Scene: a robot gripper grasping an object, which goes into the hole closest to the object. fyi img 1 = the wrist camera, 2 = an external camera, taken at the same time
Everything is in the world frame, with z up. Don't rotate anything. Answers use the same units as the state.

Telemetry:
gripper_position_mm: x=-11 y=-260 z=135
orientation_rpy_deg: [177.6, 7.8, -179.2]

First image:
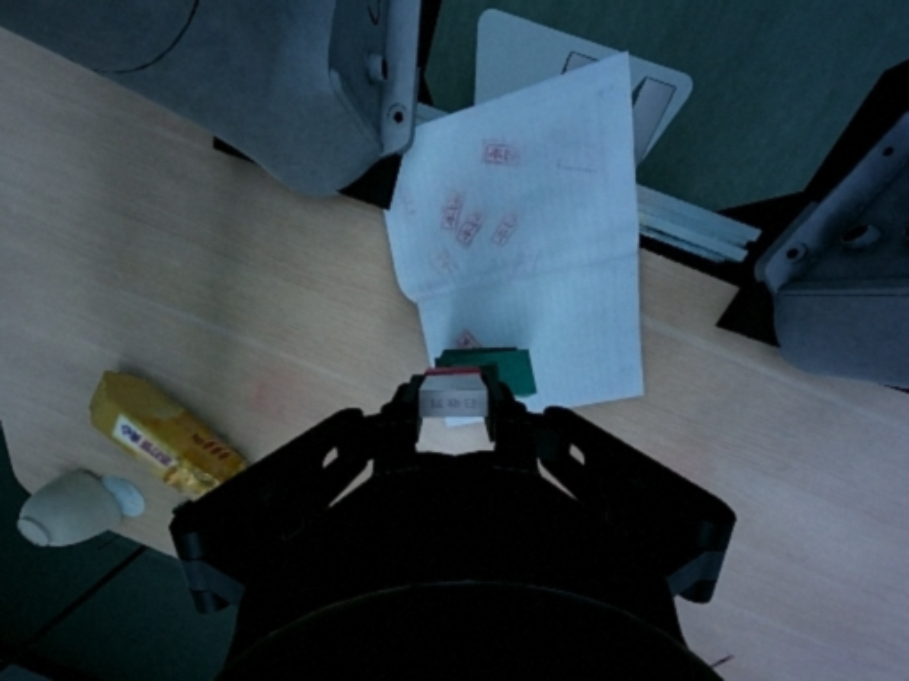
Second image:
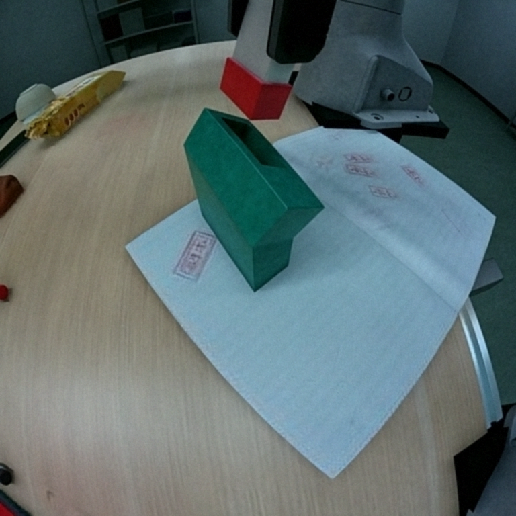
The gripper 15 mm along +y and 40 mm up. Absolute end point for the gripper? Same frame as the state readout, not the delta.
x=-11 y=-245 z=175

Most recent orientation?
[177.6, 7.8, -179.2]
